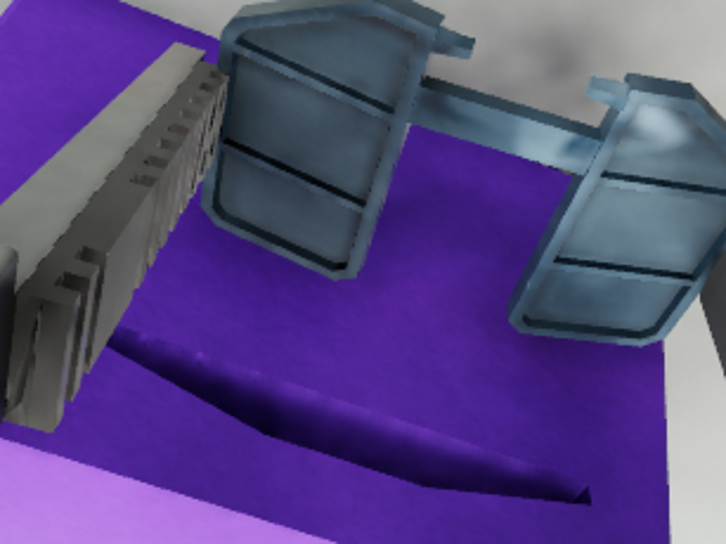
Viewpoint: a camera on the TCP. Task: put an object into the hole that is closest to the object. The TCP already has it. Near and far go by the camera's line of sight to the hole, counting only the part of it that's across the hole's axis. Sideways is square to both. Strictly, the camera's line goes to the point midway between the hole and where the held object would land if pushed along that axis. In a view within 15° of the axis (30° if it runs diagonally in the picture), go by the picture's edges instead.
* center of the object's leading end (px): (432, 289)
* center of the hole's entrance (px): (352, 432)
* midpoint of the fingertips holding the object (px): (473, 185)
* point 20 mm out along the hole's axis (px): (406, 337)
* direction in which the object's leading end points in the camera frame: [-0.25, 0.60, 0.76]
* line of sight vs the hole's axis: 37°
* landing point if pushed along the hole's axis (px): (413, 323)
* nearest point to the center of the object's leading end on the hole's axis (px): (371, 399)
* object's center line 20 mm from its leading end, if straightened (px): (490, 186)
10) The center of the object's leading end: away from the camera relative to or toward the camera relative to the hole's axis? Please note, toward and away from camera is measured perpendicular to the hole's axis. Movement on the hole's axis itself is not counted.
away
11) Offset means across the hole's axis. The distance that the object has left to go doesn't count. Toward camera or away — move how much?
21.4 mm toward the camera.
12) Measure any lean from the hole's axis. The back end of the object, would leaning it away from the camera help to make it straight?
Yes
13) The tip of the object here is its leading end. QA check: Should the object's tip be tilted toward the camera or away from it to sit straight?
The tip should be tilted 6° toward the camera.
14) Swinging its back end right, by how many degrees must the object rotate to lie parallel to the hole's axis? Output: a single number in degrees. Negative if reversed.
4
